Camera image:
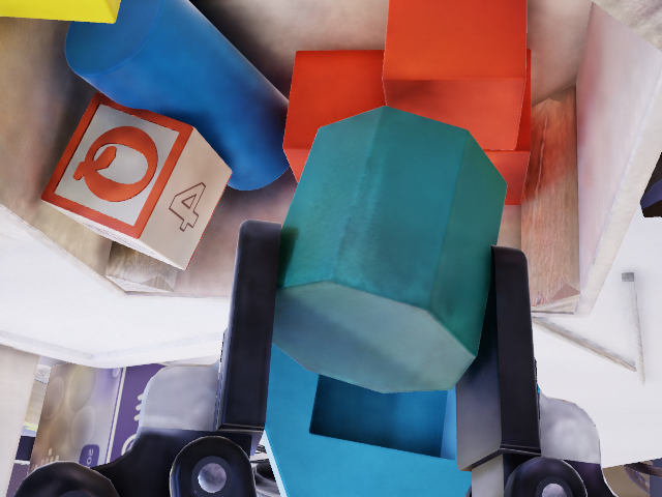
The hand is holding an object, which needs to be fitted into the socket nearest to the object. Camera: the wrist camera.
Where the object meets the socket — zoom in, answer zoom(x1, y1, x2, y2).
zoom(160, 80, 570, 490)
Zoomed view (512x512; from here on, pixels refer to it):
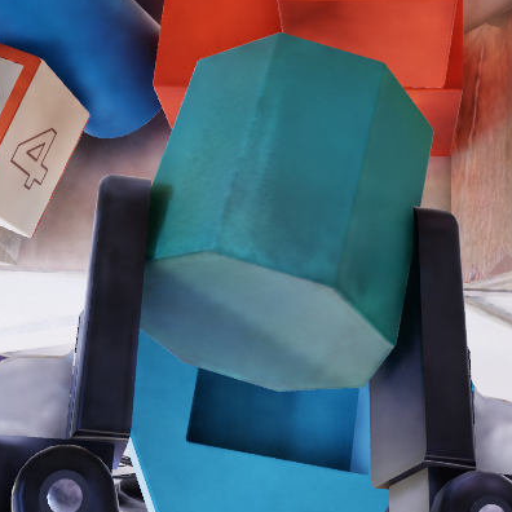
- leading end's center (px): (258, 276)
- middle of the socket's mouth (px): (290, 367)
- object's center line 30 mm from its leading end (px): (292, 182)
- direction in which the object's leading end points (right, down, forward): [-0.13, 0.51, 0.85]
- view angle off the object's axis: 28.7 degrees
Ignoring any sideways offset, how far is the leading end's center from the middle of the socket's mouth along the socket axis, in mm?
Can't tell exactly from nearly end-on: roughly 53 to 77 mm. A look from the side would help.
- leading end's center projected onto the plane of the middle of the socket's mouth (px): (221, 358)
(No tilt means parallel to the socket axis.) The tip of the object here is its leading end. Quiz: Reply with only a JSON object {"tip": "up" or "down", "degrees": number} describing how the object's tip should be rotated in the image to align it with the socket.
{"tip": "up", "degrees": 10.3}
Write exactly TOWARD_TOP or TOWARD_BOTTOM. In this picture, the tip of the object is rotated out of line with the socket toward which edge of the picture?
TOWARD_BOTTOM
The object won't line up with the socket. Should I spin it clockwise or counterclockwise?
Spin it 6.5° counterclockwise.
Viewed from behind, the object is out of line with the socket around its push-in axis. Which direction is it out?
Clockwise
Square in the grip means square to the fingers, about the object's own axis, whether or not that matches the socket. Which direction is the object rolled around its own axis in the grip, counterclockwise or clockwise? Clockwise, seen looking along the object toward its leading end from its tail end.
clockwise
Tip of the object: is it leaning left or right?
Left.
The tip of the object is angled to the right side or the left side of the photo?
It is angled to the left side.
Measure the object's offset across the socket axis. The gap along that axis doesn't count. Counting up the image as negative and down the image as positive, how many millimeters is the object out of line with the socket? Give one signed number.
-2 mm
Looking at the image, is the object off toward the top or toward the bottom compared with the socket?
It's off toward the top of the image.
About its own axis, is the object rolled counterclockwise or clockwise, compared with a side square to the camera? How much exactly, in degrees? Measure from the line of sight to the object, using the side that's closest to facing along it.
counterclockwise, 4.2 degrees
